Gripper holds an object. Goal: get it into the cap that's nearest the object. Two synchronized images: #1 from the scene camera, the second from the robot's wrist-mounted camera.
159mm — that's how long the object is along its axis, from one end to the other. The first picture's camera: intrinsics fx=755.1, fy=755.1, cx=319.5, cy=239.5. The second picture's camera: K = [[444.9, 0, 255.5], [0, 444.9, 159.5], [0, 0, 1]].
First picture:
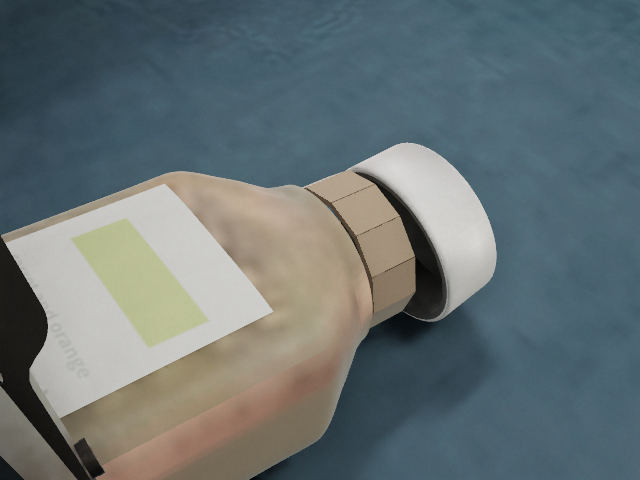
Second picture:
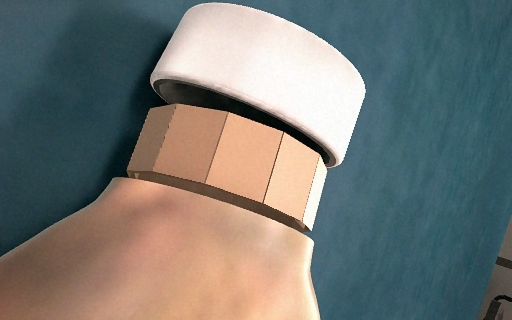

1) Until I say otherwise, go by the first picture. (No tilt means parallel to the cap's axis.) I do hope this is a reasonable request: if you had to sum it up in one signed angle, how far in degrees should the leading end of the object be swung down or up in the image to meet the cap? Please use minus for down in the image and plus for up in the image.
+6°
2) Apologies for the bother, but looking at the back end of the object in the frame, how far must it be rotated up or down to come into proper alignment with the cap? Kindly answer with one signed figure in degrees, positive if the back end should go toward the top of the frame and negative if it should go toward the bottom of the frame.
-6°
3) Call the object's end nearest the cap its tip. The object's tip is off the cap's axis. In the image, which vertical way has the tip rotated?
Down
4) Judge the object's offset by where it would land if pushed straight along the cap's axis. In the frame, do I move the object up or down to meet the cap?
down
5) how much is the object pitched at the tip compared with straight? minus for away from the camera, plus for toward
-7°
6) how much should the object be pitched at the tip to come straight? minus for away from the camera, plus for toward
+7°
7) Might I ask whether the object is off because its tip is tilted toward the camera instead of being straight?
No
